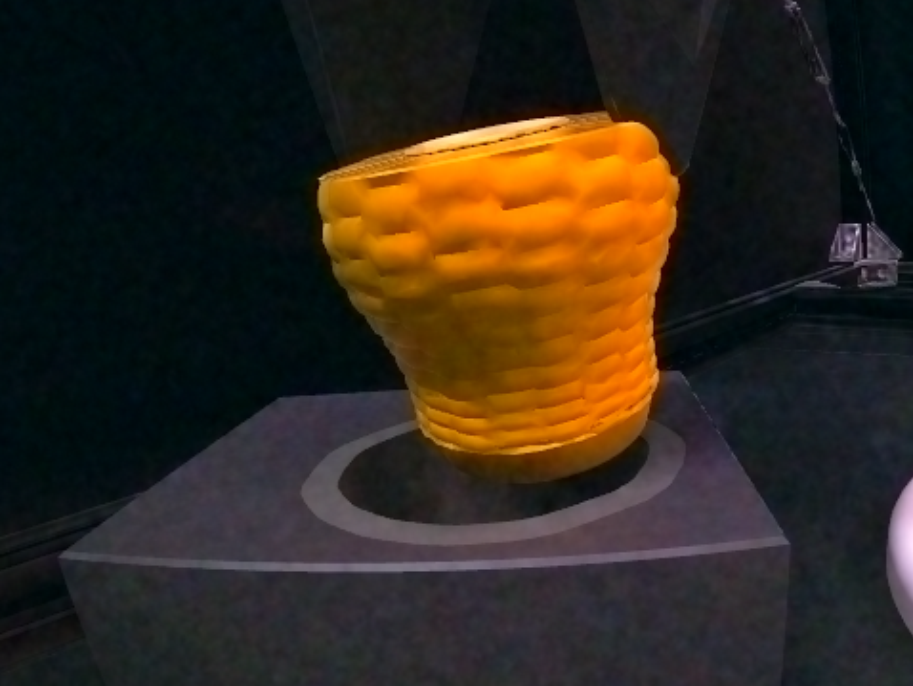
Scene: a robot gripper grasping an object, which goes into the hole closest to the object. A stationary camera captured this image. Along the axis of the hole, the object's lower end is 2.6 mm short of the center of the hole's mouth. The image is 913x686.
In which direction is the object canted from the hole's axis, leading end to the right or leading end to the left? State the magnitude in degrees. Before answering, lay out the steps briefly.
Leading end at (545, 428)
30 mm back along its center line: (495, 185)
If it were straight, that would be at (524, 179)
The difference has a component of 30.1 px to the left
At about 8.95 px/mm, that's 30.1 / 8.95 = 3.4 mm
Its tail end leans asin(3.4 / 30) = 7° that way, so its leading end points to the right
So: right, 7 degrees
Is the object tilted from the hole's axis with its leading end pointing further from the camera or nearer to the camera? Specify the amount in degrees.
further, 10 degrees
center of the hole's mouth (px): (492, 458)
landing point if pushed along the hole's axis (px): (547, 448)
